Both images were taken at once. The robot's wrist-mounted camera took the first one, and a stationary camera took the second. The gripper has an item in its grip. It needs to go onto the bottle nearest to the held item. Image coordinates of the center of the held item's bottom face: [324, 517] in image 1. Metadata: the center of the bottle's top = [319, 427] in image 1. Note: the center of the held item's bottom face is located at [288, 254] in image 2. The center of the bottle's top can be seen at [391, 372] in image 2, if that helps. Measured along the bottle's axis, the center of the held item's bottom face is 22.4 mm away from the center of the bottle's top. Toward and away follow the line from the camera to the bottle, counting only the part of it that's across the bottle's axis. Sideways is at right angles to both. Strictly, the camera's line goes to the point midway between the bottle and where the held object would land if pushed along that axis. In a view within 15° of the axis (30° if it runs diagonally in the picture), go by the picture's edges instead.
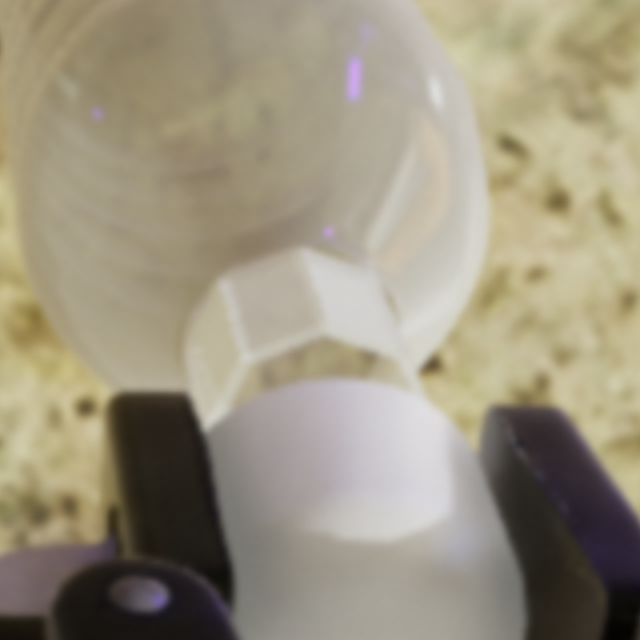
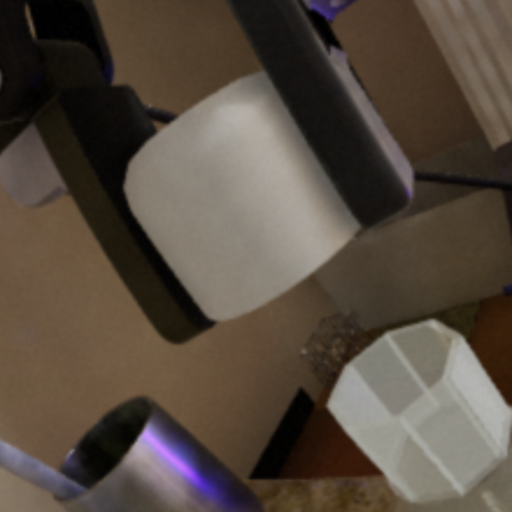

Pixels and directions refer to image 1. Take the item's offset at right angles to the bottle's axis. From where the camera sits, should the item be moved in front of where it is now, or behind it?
behind
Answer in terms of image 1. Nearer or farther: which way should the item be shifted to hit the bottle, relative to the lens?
Farther
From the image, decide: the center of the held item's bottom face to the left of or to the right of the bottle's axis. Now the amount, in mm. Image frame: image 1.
Left, 2 mm
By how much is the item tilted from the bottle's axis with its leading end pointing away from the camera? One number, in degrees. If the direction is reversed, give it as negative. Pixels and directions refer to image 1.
0.9
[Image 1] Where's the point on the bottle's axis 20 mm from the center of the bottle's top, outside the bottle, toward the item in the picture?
[353, 534]
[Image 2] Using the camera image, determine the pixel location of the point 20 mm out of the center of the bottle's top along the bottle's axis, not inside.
[315, 266]
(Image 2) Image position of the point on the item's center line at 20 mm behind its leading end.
[207, 132]
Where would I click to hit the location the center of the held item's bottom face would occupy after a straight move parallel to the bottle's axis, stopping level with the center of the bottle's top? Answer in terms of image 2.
[371, 369]
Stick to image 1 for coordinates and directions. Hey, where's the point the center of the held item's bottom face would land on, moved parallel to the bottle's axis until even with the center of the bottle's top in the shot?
[288, 399]
